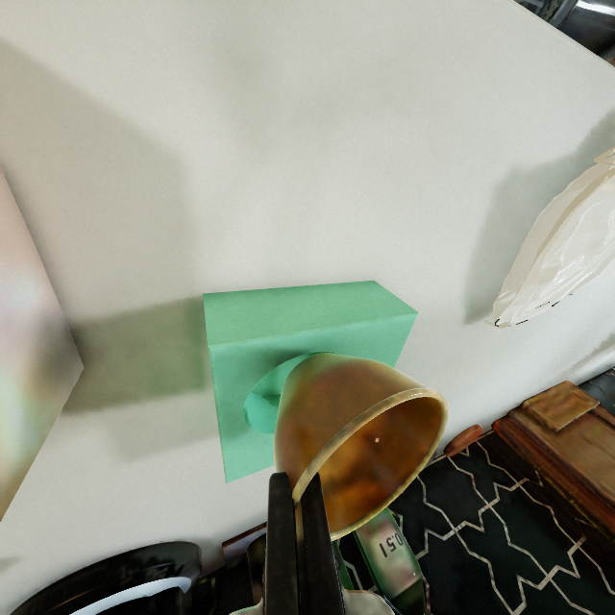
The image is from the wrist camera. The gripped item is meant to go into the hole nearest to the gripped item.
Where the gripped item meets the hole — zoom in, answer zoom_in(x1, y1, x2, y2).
zoom_in(120, 190, 460, 530)
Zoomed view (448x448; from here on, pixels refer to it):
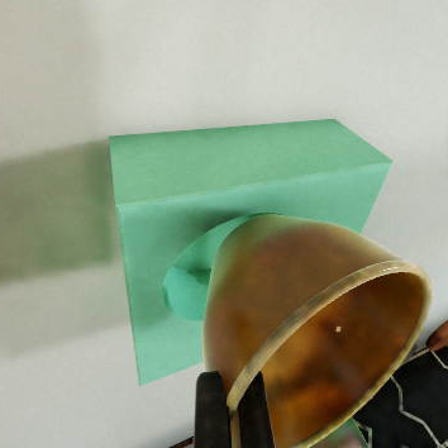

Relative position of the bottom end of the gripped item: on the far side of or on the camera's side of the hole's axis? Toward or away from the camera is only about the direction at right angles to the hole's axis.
camera's side

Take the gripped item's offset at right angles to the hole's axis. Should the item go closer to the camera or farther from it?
Farther

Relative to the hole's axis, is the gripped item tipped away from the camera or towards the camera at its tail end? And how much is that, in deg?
towards, 6°

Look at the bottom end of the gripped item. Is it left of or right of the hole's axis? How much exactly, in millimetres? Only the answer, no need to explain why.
right, 9 mm

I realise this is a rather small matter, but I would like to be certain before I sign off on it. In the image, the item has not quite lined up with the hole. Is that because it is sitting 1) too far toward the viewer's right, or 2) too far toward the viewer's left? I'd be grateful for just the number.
1

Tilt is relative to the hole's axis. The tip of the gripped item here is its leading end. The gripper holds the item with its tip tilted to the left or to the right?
The tip is tilted to the left.

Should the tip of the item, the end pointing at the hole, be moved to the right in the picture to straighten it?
Yes
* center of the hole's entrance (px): (239, 271)
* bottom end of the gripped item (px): (253, 251)
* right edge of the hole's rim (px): (305, 235)
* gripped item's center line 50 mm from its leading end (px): (339, 367)
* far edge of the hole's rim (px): (257, 304)
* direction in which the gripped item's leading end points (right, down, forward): [-0.46, -0.40, 0.80]
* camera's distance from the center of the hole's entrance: 14.4 cm
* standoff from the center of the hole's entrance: 3 mm
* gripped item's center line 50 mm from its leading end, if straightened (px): (324, 385)
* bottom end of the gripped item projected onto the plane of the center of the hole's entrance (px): (250, 245)
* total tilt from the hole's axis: 9°
